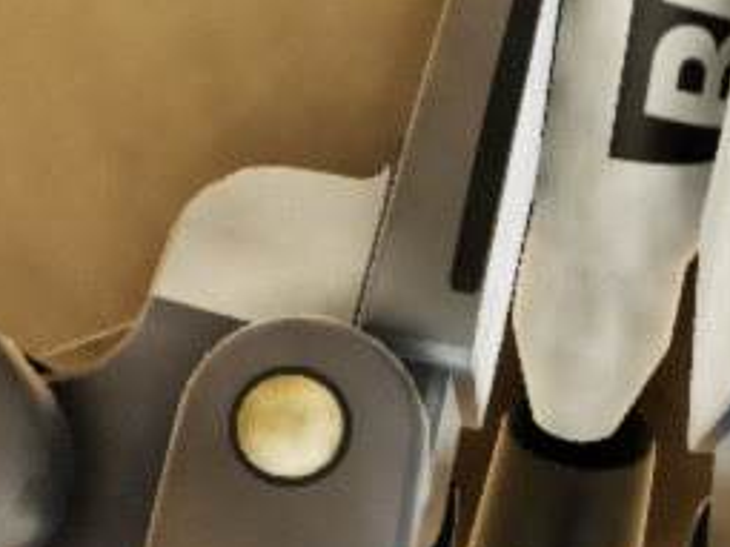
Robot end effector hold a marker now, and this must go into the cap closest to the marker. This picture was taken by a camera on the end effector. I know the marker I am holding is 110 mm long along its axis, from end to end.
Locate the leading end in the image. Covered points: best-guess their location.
(575, 417)

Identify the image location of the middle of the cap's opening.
(580, 429)

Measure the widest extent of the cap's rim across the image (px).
148 px

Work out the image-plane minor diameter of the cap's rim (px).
77 px

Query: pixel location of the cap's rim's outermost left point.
(507, 415)

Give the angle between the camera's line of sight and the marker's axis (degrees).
57°

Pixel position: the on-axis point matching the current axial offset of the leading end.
(585, 405)

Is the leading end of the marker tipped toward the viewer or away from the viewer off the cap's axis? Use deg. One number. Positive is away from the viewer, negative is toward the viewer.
+1

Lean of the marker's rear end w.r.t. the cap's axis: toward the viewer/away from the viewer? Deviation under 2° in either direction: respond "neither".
neither

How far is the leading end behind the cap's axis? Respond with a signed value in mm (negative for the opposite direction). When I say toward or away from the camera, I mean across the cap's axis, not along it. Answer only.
-2.6

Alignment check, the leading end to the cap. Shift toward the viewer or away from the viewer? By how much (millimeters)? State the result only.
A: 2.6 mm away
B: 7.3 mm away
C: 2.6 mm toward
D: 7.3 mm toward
A
